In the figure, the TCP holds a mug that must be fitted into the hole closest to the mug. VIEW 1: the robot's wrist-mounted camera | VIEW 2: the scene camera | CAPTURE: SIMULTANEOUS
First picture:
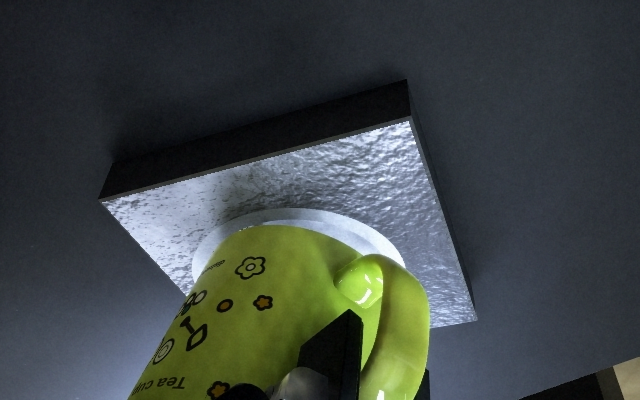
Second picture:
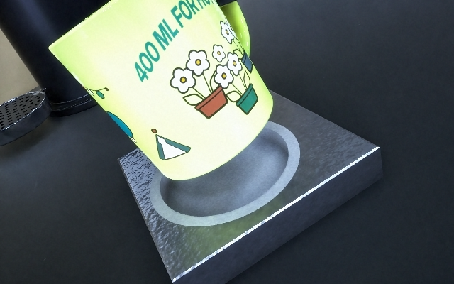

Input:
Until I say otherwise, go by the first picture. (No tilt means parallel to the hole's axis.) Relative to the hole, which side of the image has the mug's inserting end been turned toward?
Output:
Right
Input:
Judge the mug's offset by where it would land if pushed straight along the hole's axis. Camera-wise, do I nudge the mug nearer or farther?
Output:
farther
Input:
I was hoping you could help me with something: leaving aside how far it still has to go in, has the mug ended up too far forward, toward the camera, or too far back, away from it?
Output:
forward
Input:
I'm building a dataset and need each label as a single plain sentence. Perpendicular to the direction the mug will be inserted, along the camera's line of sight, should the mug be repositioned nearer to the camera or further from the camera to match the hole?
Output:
It should be repositioned further from the camera.
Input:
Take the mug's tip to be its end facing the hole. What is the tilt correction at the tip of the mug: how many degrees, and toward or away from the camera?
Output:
3° toward the camera
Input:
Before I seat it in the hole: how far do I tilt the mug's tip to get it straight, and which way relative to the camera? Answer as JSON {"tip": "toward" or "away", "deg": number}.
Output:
{"tip": "toward", "deg": 3}
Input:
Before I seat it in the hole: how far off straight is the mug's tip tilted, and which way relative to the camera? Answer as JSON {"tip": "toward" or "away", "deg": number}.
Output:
{"tip": "away", "deg": 3}
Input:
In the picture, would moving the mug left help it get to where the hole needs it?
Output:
Yes
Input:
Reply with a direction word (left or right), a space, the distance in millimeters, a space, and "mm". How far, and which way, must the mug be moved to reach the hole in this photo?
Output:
left 2 mm
